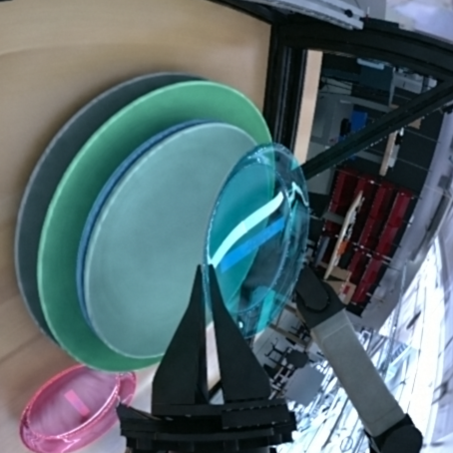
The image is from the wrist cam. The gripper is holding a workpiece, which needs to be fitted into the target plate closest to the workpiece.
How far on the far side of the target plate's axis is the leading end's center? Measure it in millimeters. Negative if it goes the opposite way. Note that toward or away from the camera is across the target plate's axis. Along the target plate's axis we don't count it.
25
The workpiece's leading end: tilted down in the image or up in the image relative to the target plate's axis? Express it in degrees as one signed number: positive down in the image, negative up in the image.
11
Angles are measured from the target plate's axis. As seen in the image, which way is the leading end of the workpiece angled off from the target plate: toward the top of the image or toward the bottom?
bottom
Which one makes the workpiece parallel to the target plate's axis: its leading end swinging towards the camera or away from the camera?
towards
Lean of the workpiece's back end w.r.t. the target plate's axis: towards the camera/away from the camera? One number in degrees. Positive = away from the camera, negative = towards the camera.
-11
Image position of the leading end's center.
(257, 240)
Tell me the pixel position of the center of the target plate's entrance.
(202, 253)
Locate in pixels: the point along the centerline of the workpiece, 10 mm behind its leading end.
(267, 242)
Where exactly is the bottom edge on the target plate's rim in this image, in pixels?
(152, 353)
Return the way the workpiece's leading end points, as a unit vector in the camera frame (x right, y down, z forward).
[-0.79, -0.14, 0.60]
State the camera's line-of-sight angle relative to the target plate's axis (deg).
59 deg
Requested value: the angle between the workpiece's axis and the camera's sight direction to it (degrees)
59 deg
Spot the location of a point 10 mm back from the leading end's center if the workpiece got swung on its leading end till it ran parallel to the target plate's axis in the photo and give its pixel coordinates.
(267, 245)
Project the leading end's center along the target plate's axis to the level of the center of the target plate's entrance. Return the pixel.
(231, 228)
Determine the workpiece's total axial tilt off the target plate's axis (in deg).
15 deg
